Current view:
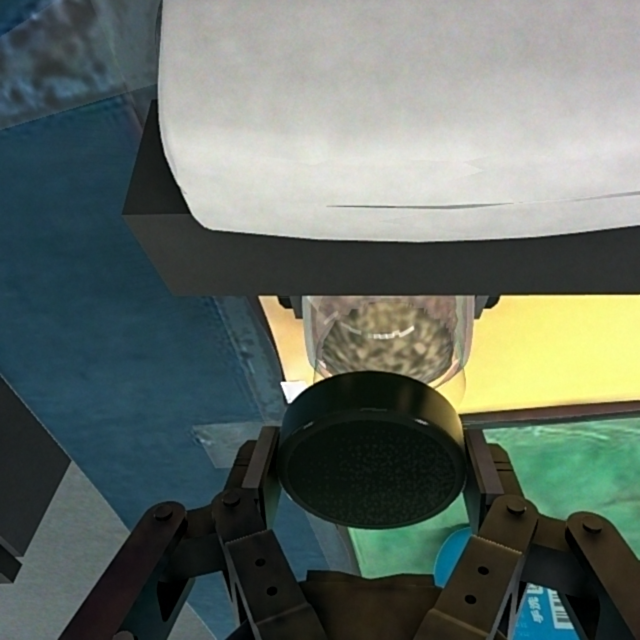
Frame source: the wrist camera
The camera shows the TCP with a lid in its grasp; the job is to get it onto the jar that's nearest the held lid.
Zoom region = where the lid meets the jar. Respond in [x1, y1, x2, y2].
[230, 300, 480, 550]
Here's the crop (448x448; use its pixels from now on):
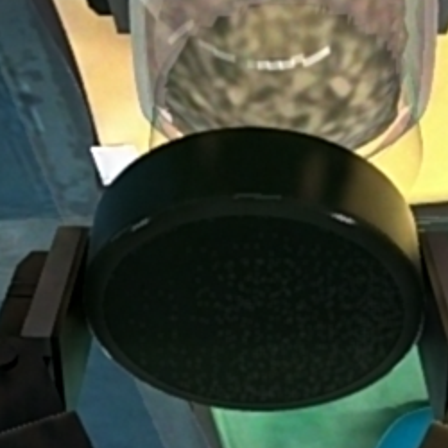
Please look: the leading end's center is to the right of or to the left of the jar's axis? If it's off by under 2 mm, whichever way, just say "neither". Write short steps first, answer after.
Leading end at (251, 243), jar at (282, 124)
Gap along the axis ≈ 33.6 mm
Pushed straight on, it lands at (252, 125)
Its miss has a component of 30.3 px to the left
Scale that way ≈ 4.41 px/mm
Offset = 30.3 / 4.41 = 6.9 mm
Answer: Left
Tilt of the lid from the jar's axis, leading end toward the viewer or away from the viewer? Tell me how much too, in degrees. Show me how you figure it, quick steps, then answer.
If it were straight, the lid would be seen about 52° from end-on
It's seen about 49° from end-on
Its back end leans 52 - 49 = 3° toward the viewer, so its leading end points away from the viewer
Answer: Away, 3 deg
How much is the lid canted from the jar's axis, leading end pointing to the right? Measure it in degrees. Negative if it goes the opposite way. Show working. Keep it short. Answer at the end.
Leading end at (251, 243)
10 mm back along its center line: (251, 282)
If it were straight, that would be at (251, 284)
The difference has a component of 0.1 px to the right
At about 5.16 px/mm, that's 0.1 / 5.16 = 0.0 mm
Its back end leans asin(0.0 / 10) = 0° that way
Answer: 0
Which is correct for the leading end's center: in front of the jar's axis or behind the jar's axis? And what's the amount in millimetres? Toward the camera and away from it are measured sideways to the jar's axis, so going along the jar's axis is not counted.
Behind, 0.4 mm
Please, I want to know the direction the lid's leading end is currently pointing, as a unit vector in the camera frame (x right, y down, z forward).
[0.08, -0.60, 0.80]
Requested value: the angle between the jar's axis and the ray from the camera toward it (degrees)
45 deg
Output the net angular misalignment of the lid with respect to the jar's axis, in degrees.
3 deg
